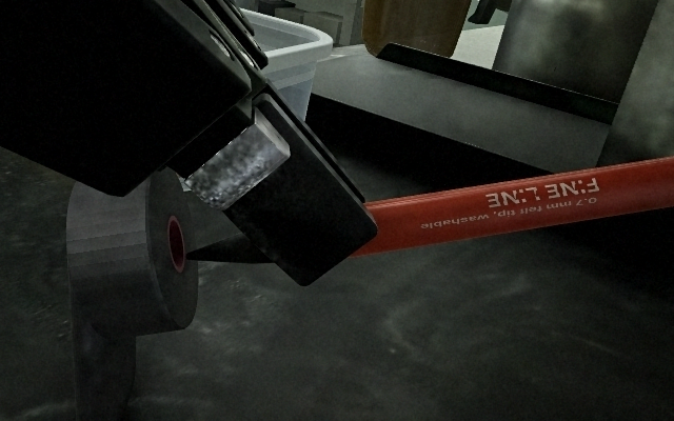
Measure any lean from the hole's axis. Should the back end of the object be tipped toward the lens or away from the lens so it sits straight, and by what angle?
Toward the lens, 3°
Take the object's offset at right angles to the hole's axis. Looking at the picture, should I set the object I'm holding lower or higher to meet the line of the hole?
higher
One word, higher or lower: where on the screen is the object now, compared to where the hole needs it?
lower
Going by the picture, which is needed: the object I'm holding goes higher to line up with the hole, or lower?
higher
